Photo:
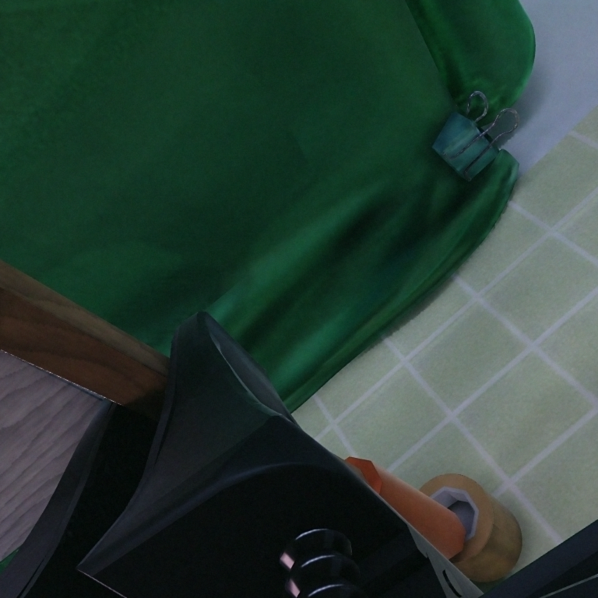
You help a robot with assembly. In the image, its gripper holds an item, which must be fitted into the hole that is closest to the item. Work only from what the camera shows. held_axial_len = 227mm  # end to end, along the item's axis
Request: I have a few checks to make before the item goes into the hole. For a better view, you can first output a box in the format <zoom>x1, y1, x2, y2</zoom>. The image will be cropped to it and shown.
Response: <zoom>370, 438, 530, 598</zoom>
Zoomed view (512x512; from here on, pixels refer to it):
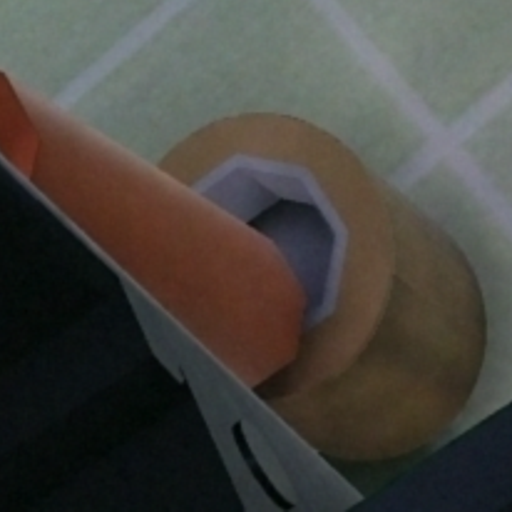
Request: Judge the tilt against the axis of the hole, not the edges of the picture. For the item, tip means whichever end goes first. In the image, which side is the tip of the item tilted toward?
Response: Left
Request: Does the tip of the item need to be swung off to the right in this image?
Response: Yes.
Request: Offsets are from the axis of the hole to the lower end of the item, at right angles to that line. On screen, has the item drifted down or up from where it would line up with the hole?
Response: Down
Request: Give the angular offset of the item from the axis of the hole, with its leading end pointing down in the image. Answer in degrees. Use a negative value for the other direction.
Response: -4
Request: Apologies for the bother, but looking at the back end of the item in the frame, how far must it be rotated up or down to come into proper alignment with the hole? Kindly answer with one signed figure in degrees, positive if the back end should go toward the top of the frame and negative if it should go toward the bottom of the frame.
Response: +4°
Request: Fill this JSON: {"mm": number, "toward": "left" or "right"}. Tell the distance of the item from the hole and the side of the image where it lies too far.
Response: {"mm": 1.9, "toward": "left"}
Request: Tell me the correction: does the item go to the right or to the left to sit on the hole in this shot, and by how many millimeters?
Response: To the right, 1.9 millimeters
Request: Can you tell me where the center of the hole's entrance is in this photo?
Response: (252, 252)
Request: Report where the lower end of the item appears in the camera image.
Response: (231, 309)
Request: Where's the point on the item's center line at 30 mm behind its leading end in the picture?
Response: (133, 258)
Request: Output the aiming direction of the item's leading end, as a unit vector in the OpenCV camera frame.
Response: [0.49, 0.44, 0.75]
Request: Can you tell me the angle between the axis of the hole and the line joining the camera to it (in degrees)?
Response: 25°
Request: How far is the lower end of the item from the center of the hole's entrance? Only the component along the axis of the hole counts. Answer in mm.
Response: 3.9 mm
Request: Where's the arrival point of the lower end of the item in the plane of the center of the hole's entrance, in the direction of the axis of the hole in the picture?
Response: (244, 317)
